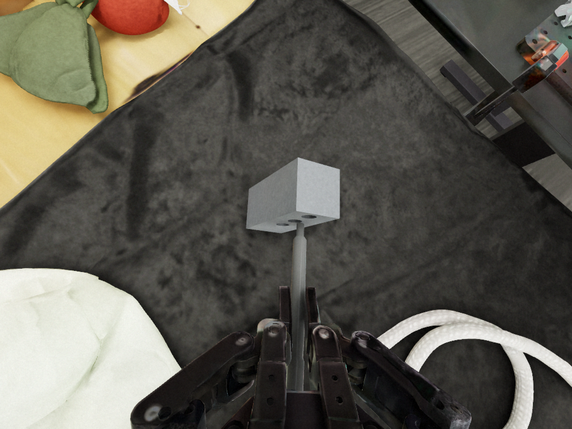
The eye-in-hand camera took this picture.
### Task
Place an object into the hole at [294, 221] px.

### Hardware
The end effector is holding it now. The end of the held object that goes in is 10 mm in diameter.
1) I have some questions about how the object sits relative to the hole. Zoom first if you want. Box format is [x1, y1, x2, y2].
[260, 190, 360, 290]
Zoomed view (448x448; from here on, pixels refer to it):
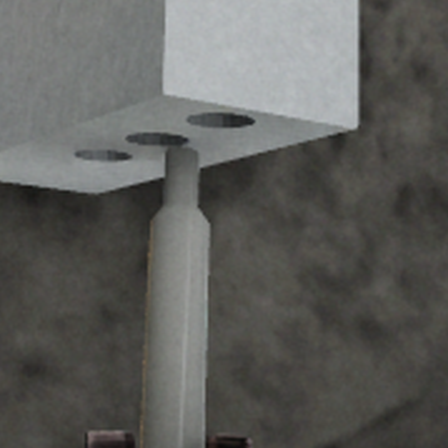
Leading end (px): [182, 154]
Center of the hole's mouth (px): [157, 139]
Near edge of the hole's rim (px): [157, 132]
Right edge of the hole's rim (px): [189, 140]
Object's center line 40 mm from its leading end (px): [174, 378]
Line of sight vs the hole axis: 78.2°
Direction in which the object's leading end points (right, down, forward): [0.06, -0.89, 0.46]
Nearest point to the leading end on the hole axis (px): [156, 146]
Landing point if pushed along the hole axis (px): [182, 147]
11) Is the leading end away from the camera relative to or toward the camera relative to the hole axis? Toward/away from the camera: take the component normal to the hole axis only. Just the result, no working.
Away
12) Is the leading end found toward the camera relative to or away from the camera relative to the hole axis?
Away
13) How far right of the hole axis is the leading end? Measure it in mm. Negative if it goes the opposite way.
4.4
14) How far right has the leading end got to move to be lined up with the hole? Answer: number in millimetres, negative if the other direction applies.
-4.4
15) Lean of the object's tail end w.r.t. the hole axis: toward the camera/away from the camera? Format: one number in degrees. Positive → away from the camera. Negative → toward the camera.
-14.2
